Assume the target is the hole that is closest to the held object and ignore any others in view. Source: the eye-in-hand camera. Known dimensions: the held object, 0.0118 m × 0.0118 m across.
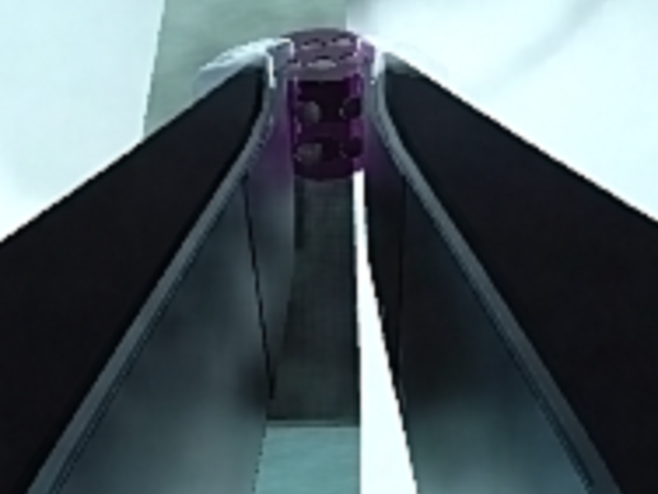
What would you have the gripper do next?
Swing the held object's rear end 14 degrees to the near side, pivoting on its leading end. Twist it 11 degrees clockwise, as seen from its rear end. Move the held object 9.4 mm left and 2.1 mm to the near side. Then slide it straight in.

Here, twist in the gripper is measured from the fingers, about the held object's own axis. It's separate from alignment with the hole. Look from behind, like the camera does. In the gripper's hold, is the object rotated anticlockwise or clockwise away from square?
It's rotated anticlockwise by 10 degrees.

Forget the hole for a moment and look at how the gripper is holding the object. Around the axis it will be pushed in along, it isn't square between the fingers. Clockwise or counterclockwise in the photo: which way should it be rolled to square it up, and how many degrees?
clockwise, 10 degrees

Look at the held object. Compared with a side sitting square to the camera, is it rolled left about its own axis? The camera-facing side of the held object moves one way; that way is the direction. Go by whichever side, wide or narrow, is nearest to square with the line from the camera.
No

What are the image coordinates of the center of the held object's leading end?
(323, 149)

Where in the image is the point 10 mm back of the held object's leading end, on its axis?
(319, 69)

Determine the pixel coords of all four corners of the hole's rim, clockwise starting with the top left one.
(186, 156), (306, 152), (305, 249), (176, 252)

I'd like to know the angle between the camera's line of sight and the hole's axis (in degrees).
40 degrees

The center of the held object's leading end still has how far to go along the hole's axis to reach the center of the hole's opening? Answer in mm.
4.9 mm

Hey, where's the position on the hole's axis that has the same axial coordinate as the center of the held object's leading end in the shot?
(238, 172)

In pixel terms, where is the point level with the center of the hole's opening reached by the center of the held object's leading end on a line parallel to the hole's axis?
(324, 178)

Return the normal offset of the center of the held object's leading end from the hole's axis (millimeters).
9.6 mm
